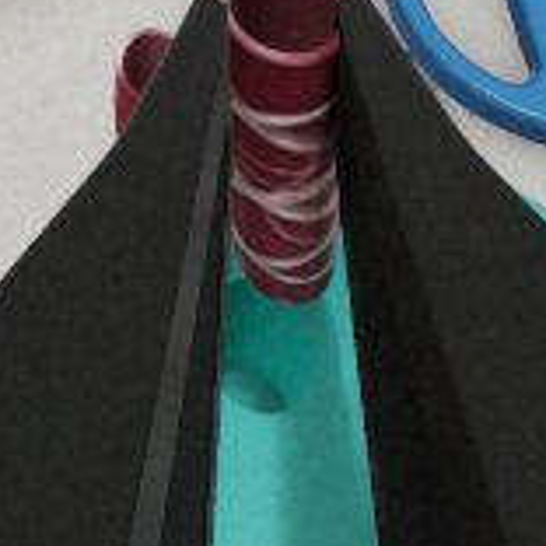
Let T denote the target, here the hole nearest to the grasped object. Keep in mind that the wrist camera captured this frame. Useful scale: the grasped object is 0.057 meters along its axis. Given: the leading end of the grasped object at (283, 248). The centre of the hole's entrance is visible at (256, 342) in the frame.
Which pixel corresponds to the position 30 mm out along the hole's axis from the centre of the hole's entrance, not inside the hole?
(266, 242)
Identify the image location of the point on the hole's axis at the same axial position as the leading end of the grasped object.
(259, 309)
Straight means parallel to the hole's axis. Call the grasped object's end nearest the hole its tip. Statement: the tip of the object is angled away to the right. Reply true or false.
true
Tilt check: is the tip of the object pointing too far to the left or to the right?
right
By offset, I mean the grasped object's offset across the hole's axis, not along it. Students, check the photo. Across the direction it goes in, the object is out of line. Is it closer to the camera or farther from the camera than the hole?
Farther
